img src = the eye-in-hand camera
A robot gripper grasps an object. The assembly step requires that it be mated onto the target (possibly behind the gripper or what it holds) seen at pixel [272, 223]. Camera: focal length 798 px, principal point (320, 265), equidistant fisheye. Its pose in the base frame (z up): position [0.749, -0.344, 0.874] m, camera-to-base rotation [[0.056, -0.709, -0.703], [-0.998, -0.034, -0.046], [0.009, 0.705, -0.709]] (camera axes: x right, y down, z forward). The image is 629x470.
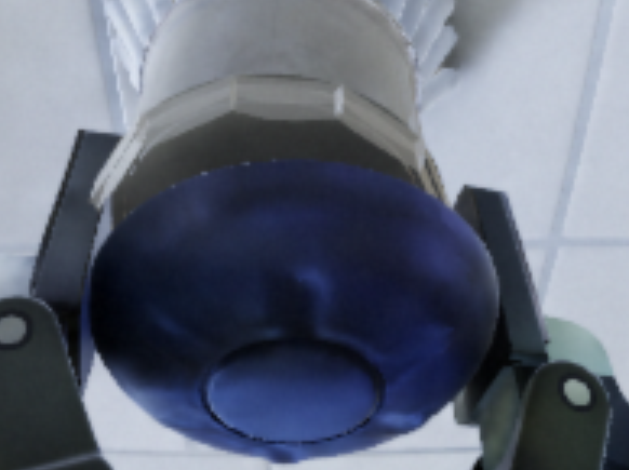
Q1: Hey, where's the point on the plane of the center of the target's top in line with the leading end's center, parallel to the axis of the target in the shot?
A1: (294, 260)
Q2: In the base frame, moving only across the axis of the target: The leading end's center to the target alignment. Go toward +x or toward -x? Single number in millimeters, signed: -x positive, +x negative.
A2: -7.4
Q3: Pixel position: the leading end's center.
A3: (292, 317)
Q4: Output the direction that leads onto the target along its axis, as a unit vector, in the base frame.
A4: [0.00, 0.00, -1.00]
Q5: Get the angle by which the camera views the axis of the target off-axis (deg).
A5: 41.9 deg
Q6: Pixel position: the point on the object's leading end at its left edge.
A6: (90, 312)
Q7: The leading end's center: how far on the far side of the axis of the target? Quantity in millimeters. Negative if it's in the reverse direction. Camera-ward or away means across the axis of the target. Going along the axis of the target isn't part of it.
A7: +7.4
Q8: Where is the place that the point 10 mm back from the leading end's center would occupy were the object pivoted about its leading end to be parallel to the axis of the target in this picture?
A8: (291, 372)
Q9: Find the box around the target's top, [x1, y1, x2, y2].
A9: [100, 75, 447, 335]
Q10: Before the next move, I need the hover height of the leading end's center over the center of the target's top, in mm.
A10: 11.8 mm
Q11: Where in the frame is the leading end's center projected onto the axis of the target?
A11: (269, 281)
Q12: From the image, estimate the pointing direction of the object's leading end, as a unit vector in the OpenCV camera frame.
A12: [-0.03, -0.71, 0.70]
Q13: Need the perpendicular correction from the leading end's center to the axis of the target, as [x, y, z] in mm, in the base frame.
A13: [7.4, 3.5, 0.0]
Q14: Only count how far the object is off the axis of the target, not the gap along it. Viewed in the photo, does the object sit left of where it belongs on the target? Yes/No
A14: No
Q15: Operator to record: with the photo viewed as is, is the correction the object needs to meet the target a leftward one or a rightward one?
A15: Leftward
